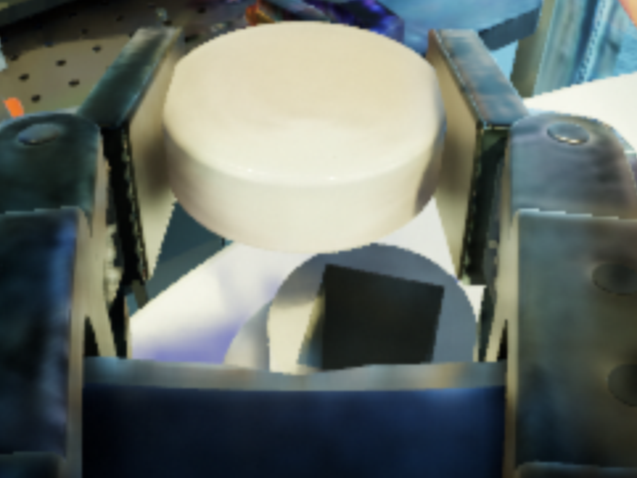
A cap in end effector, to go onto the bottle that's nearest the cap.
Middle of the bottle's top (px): [374, 323]
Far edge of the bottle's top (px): [376, 242]
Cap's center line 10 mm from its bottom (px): [304, 100]
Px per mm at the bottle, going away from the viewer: 5.0
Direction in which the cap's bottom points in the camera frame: [-0.03, 0.79, 0.61]
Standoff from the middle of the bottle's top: 27 mm
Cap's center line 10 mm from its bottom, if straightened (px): [304, 104]
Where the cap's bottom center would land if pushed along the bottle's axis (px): [302, 272]
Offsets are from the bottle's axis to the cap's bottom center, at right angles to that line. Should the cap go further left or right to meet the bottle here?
right
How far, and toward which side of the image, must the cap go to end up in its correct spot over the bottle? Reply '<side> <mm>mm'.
right 13mm
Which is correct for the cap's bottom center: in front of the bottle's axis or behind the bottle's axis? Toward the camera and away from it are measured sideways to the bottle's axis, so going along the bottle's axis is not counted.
Behind
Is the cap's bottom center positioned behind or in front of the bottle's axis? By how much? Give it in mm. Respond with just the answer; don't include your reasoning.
10 mm behind
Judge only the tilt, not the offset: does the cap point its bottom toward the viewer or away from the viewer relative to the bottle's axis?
Toward
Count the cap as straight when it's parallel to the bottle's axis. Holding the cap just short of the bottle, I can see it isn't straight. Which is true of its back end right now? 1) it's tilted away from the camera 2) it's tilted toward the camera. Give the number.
1
